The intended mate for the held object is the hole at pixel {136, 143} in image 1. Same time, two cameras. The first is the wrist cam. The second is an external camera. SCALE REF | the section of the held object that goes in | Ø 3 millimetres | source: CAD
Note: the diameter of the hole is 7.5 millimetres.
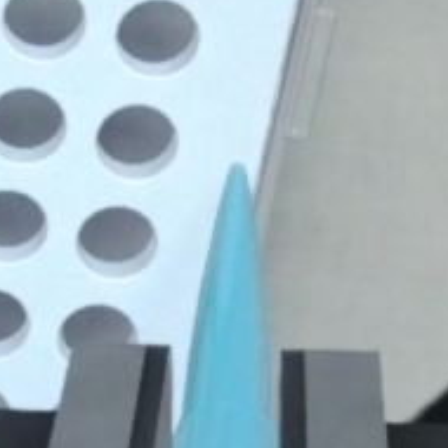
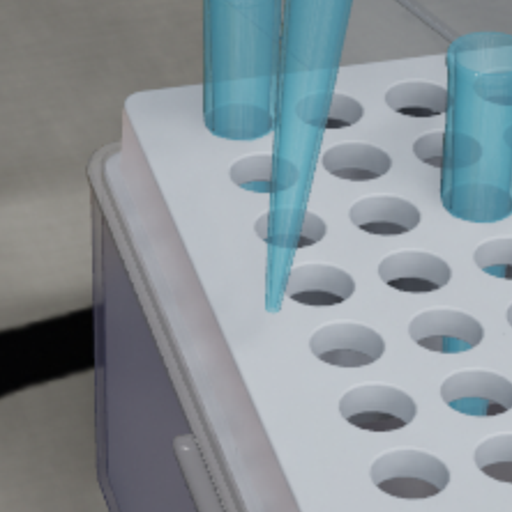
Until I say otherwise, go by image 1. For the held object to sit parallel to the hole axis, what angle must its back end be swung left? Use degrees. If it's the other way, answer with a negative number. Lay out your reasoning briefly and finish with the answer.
Leading end at (237, 169)
50 mm back along its center line: (226, 437)
If it were straight, that would be at (289, 438)
The difference has a component of 62.0 px left
At about 13.42 px/mm, that's 62.0 / 13.42 = 4.6 mm
Its back end leans asin(4.6 / 50) = 5° that way, so its leading end points right
Answer: -5

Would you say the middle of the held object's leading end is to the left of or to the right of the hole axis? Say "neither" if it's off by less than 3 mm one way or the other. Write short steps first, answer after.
Leading end at (237, 169), hole at (136, 143)
Gap along the axis ≈ 7.3 mm
Pushed straight in, it lands at (231, 138)
Its miss has a component of 95.1 px right
Scale that way ≈ 10.74 px/mm
Offset = 95.1 / 10.74 = 8.9 mm
Answer: Right
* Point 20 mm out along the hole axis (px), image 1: (146, 233)
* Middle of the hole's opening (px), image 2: (346, 343)
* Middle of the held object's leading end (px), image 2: (272, 309)
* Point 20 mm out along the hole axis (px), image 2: (357, 183)
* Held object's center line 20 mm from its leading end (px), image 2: (297, 140)
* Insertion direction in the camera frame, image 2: [0.00, 0.81, 0.58]
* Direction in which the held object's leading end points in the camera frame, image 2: [-0.09, 0.83, 0.55]
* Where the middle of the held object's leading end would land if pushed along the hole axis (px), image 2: (269, 366)

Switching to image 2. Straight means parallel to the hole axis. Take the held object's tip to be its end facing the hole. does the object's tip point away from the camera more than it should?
no

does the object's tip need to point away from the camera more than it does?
yes
